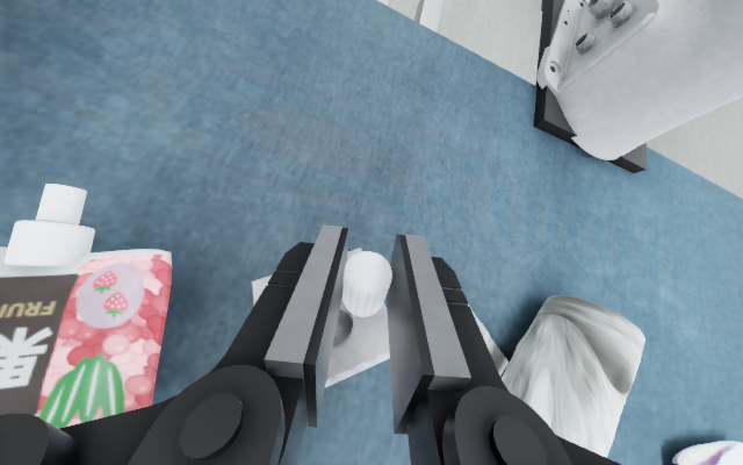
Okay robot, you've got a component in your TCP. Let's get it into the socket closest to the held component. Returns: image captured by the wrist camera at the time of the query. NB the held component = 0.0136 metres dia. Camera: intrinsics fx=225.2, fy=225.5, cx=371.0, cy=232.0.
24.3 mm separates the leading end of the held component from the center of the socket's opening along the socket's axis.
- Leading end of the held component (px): x=362, y=298
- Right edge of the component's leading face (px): x=383, y=299
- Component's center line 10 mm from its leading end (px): x=365, y=283
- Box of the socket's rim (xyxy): [308, 300, 353, 347]
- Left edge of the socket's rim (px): x=308, y=322
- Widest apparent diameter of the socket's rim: 48 px
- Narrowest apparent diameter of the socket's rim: 43 px
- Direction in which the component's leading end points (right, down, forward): [-0.11, 0.65, 0.75]
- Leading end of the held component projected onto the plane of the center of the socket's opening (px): x=362, y=317
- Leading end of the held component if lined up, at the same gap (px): x=323, y=304
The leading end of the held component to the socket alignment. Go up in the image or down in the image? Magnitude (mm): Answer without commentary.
2.3 mm down
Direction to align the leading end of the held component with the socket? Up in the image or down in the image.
Down
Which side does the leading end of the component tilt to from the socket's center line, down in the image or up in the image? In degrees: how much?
6 degrees down
